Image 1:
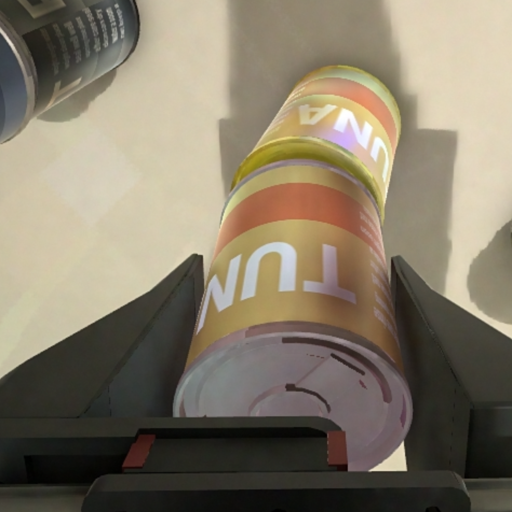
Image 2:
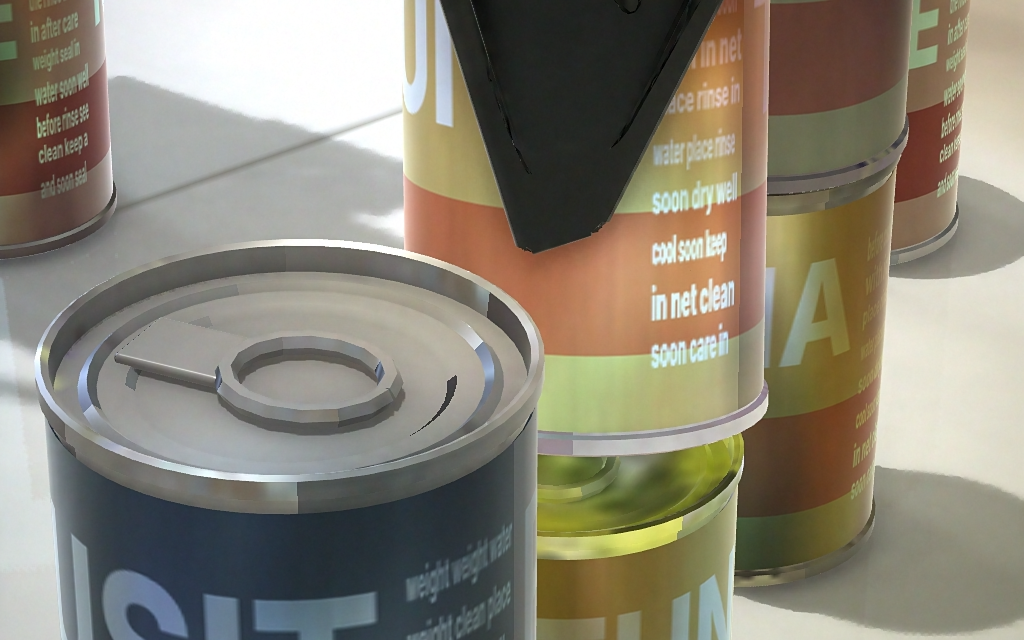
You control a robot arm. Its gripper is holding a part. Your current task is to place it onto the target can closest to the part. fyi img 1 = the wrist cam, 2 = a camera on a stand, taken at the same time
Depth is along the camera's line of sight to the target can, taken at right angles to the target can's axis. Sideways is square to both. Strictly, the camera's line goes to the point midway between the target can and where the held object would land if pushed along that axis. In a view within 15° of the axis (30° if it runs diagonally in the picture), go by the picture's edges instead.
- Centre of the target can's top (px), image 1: [305, 212]
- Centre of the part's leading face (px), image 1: [301, 229]
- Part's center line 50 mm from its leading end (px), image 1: [297, 333]
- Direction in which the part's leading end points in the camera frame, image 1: [-0.03, -0.57, 0.82]
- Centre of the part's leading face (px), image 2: [584, 401]
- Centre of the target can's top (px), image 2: [561, 440]
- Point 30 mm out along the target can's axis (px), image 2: [565, 258]
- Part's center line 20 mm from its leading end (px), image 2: [586, 269]
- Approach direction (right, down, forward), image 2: [-0.01, 0.88, 0.47]
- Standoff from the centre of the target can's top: 0.0064 m
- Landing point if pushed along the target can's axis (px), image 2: [583, 439]
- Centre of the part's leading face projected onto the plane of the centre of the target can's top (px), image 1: [305, 220]

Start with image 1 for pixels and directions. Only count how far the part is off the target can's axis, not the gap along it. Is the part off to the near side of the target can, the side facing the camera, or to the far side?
far

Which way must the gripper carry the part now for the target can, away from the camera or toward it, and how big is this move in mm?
Toward the camera, 3.0 mm.

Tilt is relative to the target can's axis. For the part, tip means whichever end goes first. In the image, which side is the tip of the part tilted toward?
Left

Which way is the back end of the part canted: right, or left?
It's canted right.

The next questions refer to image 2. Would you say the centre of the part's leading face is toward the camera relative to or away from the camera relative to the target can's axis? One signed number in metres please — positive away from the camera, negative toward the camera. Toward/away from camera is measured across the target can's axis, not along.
+0.0005

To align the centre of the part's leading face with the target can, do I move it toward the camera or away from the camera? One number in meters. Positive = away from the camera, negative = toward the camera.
-0.0005
